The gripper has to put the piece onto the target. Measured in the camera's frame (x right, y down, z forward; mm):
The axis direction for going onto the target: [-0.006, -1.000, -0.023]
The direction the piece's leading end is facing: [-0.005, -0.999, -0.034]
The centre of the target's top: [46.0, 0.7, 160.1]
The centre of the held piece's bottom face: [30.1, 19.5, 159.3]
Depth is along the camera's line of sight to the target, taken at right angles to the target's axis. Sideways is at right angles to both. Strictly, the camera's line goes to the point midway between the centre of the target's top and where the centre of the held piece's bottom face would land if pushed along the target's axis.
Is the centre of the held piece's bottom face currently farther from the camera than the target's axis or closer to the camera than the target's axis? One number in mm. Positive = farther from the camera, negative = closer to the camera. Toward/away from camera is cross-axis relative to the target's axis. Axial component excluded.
-5

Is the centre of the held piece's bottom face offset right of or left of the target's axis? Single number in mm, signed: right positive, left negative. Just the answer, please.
-15

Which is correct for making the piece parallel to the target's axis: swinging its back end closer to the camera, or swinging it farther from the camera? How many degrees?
closer, 1°
